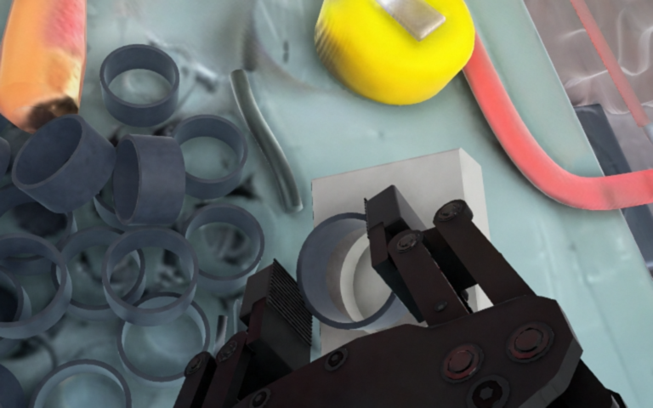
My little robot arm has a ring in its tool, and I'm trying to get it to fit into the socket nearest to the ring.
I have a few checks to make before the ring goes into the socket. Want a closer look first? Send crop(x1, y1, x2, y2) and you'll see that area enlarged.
crop(270, 160, 510, 400)
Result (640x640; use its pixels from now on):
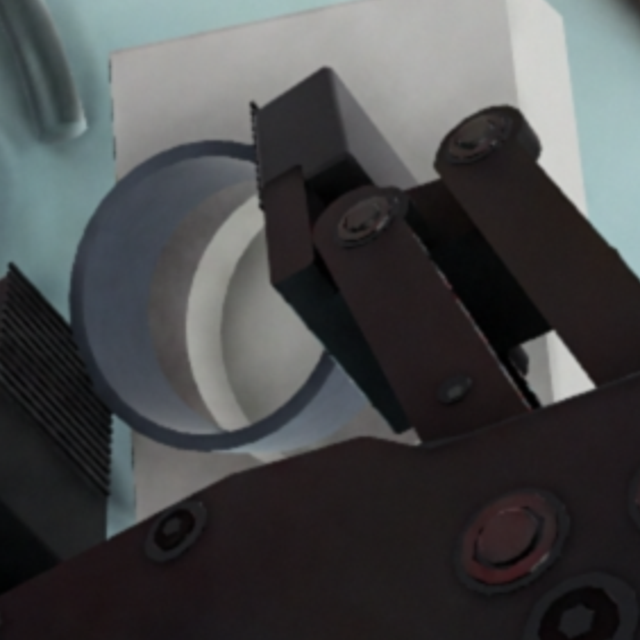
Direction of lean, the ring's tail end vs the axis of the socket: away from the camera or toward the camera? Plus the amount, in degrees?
1° toward
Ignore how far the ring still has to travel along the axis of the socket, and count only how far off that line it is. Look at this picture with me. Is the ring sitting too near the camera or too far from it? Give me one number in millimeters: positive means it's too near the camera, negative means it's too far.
-3.1 mm
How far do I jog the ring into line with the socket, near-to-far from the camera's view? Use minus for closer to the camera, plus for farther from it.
-3.1 mm
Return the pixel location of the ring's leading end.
[263, 305]
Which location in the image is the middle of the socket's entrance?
[322, 321]
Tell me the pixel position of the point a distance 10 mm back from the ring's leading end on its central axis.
[223, 297]
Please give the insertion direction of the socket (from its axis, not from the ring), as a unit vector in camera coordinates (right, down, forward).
[0.47, 0.19, 0.86]
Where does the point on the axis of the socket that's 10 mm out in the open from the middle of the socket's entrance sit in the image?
[284, 313]
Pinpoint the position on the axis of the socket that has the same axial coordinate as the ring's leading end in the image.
[290, 314]
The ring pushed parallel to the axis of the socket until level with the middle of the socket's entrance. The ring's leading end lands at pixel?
[296, 313]
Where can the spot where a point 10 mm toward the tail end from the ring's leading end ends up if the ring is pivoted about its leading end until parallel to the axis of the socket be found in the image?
[221, 296]
